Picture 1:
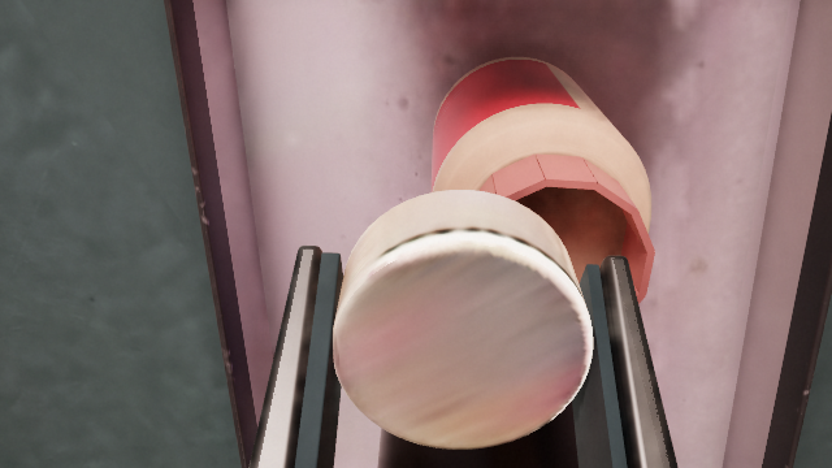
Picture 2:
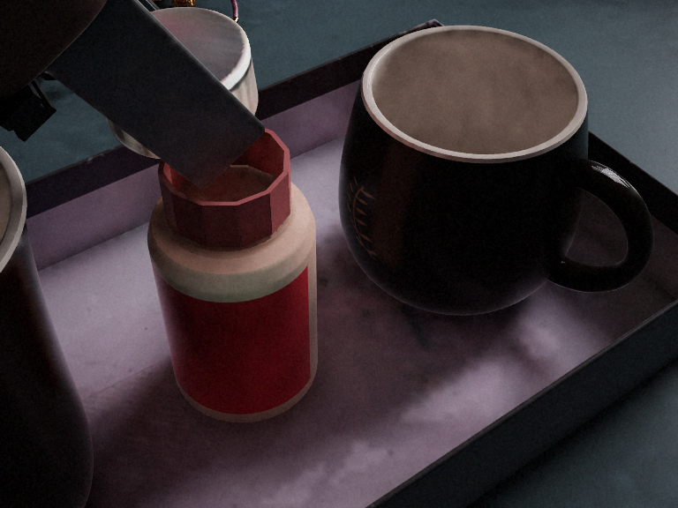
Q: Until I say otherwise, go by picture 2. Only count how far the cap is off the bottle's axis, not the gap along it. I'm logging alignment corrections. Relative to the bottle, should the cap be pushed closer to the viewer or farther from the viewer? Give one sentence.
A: It should be pushed closer to the viewer.

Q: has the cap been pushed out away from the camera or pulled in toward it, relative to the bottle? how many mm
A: pushed out away from the camera, 17 mm

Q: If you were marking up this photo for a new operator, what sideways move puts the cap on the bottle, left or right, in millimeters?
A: Right, 9 mm

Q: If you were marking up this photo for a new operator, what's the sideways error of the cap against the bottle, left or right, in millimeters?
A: Left, 9 mm

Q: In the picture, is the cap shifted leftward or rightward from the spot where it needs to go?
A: It's shifted leftward.

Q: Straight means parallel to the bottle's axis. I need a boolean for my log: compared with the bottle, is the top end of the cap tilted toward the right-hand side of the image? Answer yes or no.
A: no

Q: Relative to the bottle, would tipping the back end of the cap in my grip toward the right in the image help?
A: Yes

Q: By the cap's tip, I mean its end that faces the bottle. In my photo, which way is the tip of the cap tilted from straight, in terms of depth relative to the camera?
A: Away from the camera
